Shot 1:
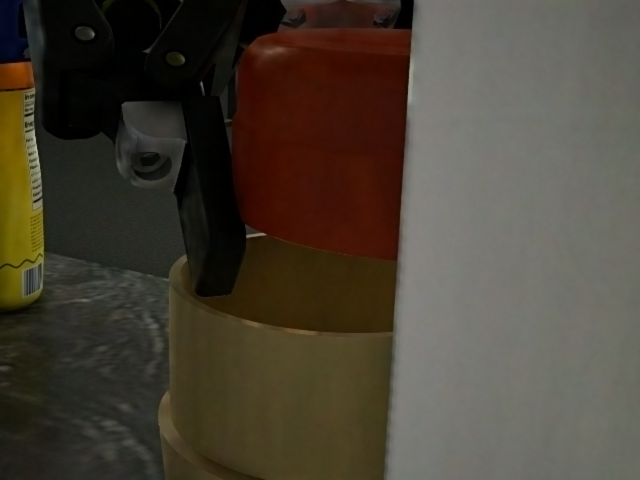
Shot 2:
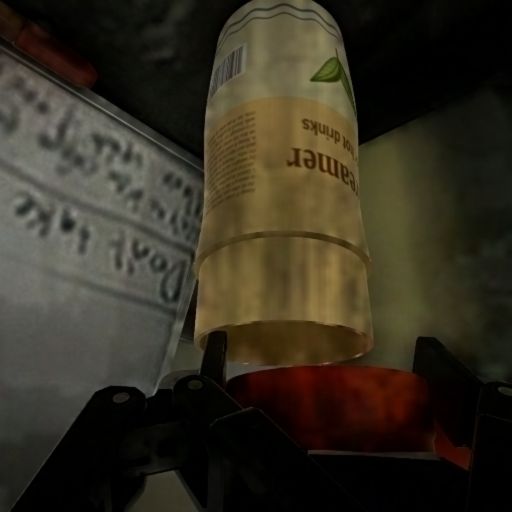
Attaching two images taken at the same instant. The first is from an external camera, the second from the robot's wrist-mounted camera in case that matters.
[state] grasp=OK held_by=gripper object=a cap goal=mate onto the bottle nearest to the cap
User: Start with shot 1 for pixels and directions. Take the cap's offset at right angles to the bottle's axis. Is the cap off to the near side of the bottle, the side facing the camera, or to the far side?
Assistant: far

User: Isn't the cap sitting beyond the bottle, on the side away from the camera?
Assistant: Yes

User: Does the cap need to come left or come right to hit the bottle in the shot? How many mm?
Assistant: Left, 15.3 mm
